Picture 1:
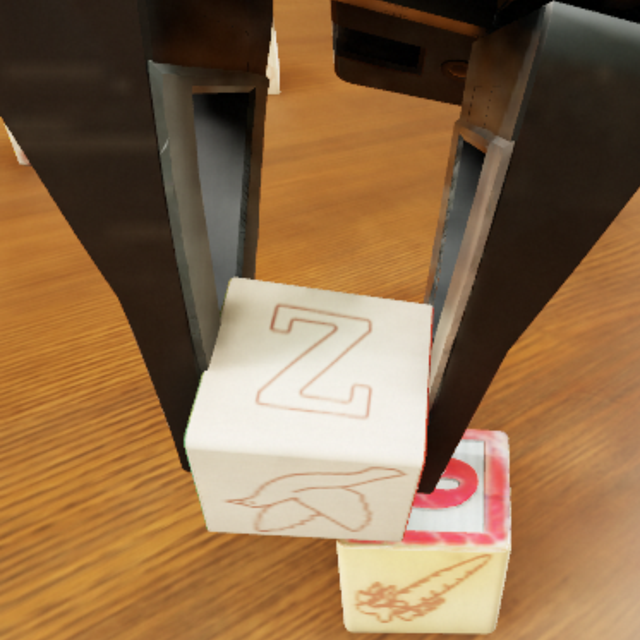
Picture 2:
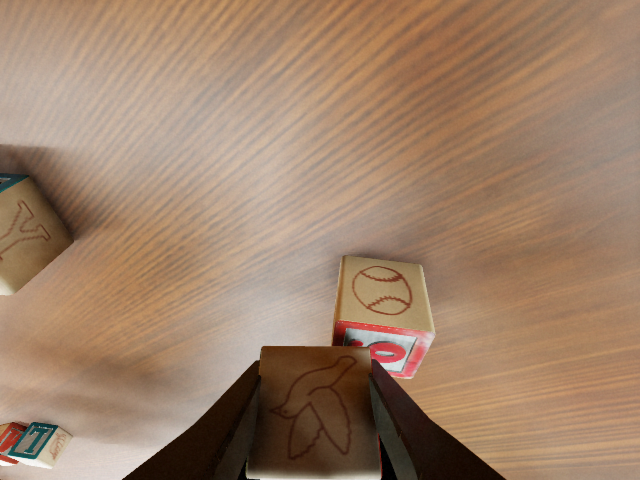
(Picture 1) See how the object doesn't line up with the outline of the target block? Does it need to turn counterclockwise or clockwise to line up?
clockwise
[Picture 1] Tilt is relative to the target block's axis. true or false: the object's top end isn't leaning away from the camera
true
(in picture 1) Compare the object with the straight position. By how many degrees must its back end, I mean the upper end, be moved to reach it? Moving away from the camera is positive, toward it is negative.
+13°
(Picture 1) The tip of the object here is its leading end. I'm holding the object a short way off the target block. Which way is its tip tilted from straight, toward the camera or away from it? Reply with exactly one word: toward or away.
away
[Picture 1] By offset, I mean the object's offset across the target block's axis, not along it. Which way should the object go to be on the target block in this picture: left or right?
right
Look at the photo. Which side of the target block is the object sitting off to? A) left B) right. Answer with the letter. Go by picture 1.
A
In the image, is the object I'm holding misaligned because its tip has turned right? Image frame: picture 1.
No
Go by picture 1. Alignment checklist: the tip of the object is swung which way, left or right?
left
